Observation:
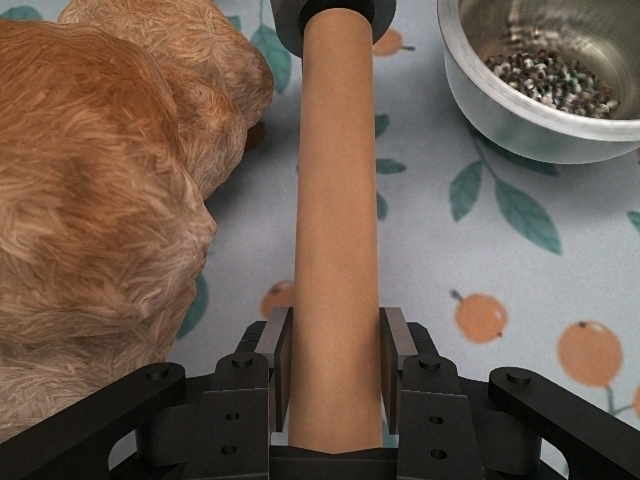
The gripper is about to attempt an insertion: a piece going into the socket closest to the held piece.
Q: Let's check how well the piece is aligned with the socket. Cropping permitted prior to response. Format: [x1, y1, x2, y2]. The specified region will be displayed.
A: [220, 0, 520, 300]
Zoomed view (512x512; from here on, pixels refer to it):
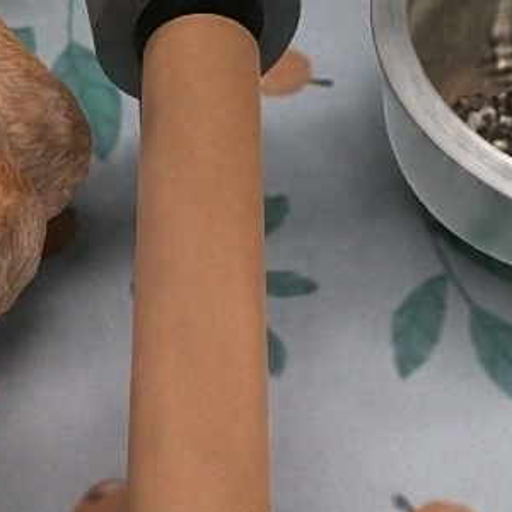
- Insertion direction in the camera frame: [-0.18, -0.91, 0.36]
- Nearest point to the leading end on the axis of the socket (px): (202, 47)
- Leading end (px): (201, 56)
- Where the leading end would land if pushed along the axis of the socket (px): (197, 42)
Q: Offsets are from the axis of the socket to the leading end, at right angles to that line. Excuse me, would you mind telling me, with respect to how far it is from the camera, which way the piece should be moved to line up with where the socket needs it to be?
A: Nearer the camera
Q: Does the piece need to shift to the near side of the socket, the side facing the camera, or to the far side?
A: near
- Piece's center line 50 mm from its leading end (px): (200, 241)
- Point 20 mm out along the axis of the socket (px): (216, 99)
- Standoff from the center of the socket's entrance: 4.6 mm
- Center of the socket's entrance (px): (198, 32)
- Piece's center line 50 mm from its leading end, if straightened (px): (247, 236)
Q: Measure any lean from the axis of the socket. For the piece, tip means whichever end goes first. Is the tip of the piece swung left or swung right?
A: It's swung right.
